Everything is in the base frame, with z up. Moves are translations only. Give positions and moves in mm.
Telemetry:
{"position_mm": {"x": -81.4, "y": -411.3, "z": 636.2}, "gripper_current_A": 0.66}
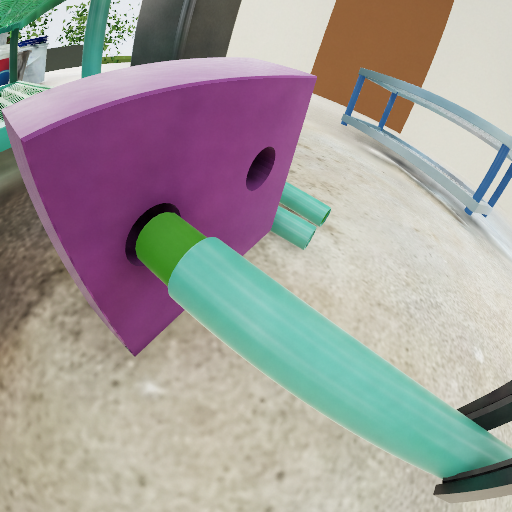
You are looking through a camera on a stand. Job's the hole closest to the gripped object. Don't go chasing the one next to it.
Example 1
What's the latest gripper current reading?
0.66 A
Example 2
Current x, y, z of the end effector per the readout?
{"x": -81.4, "y": -411.3, "z": 636.2}
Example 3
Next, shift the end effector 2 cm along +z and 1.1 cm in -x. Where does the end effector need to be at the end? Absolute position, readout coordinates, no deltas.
{"x": -92.4, "y": -411.3, "z": 656.2}
